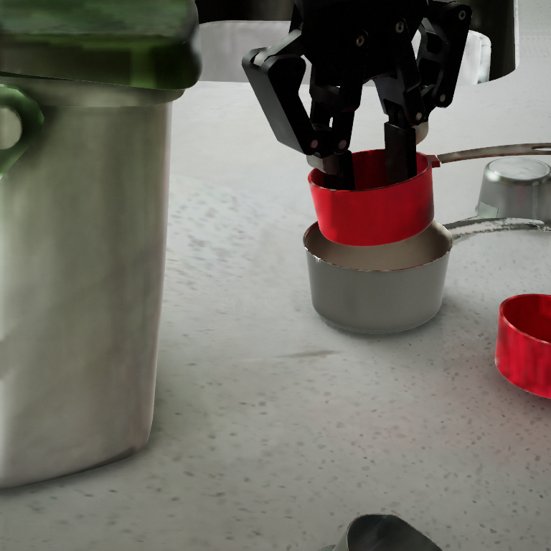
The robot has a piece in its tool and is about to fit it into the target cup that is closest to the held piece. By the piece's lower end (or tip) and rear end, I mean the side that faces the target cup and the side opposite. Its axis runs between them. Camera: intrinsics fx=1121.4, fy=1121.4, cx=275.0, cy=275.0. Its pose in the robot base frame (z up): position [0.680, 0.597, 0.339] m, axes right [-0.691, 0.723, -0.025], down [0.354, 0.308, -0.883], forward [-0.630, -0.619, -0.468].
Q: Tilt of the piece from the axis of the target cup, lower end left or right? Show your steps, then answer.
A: Lower end at (377, 226)
30 mm back along its center line: (371, 178)
If it were straight, that would be at (378, 179)
The difference has a component of 7.1 px left
At about 1.73 px/mm, that's 7.1 / 1.73 = 4.1 mm
Its rear end leans asin(4.1 / 30) = 8° that way, so its lower end points right
Final answer: Right
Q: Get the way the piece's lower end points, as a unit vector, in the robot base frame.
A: [-0.03, 0.15, -0.99]
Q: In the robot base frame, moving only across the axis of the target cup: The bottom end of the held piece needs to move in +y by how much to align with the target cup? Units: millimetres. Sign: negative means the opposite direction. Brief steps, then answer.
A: Move right ≈ 0.3 mm, along [-0.62, 0.78, 0.00]
Move away from the camera ≈ -1.0 mm, along [-0.78, -0.62, 0.00]
y: 0.3 × 0.78 + -1.0 × -0.62 = 0.9 mm
Final answer: 0.9
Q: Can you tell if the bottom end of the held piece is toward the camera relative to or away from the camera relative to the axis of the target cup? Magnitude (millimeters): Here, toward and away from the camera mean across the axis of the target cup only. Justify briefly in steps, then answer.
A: Lower end at (377, 226), target cup at (377, 238)
Gap along the axis ≈ 7.6 mm
Pushed straight in, it lands at (377, 237)
Its miss has a component of 0.7 px away from the camera
Scale that way ≈ 0.74 px/mm
Offset = 0.7 / 0.74 = 0.9 mm
Final answer: 0.9 mm away
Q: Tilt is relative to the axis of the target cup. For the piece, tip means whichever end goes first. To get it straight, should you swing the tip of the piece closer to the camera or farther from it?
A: farther
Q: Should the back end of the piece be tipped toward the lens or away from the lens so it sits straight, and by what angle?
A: Toward the lens, 4°
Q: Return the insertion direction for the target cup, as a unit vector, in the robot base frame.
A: [0.00, 0.00, -1.00]
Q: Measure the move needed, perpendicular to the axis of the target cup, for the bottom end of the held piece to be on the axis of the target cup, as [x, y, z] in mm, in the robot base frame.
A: [0.6, 0.9, 0.0]
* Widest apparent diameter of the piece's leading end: 110 px
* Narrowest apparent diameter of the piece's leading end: 40 px
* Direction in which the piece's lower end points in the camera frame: [0.15, 0.91, 0.39]
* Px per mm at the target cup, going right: 1.7
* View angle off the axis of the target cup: 64 degrees
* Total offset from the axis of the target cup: 1.0 mm
